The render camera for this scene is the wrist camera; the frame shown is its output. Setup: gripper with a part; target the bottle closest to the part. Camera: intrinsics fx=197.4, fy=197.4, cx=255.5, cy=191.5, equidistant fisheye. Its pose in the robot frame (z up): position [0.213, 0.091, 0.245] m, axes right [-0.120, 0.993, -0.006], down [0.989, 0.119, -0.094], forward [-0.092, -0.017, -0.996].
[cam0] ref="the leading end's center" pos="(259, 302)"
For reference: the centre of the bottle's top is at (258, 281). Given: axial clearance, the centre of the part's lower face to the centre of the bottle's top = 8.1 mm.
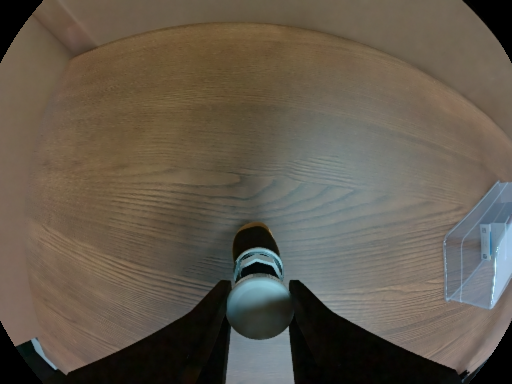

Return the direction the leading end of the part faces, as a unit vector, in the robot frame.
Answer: [0.24, 0.04, -0.97]
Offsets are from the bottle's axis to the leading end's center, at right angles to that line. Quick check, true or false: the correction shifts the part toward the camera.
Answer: True
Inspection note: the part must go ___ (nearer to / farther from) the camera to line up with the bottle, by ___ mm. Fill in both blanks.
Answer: Nearer to, 8 mm
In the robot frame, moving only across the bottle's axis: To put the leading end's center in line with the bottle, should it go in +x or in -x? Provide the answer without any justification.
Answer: -x
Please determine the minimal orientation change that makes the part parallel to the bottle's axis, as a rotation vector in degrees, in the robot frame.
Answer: [-2, 14, 0]
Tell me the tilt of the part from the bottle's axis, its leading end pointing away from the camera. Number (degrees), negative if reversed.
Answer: 14
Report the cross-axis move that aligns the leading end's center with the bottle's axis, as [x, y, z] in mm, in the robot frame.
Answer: [-8.4, -1.4, 0.0]
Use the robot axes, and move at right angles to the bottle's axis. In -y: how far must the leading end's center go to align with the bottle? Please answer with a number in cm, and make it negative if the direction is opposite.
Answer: 0.1
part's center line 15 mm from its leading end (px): (259, 309)
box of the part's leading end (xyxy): [229, 273, 290, 329]
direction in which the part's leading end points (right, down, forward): [0.01, 0.33, 0.94]
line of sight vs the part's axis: 13 degrees
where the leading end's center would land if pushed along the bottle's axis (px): (259, 295)
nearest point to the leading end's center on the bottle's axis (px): (258, 286)
